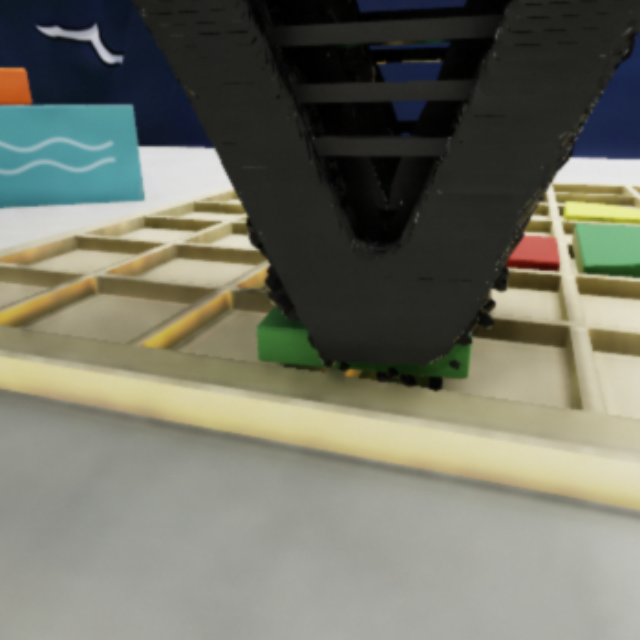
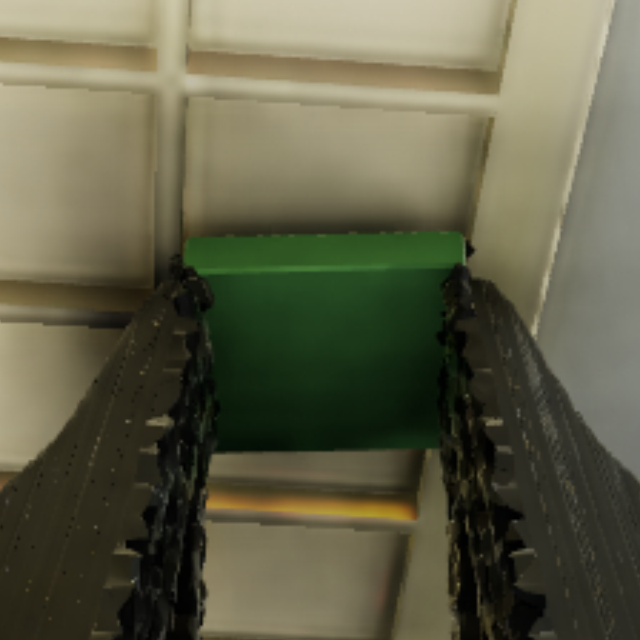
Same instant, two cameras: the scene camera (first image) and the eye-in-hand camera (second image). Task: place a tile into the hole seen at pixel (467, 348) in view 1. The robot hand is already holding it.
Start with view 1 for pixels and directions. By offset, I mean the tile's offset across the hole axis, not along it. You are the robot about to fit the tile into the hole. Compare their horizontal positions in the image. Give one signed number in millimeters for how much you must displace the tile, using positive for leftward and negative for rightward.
-12.9 mm

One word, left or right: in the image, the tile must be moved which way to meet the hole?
right

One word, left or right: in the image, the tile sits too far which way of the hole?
left

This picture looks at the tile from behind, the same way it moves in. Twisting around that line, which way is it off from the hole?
Counterclockwise.

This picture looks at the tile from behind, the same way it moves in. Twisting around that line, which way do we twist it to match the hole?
Clockwise.

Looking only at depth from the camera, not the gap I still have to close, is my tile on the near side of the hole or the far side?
It's on the far side.
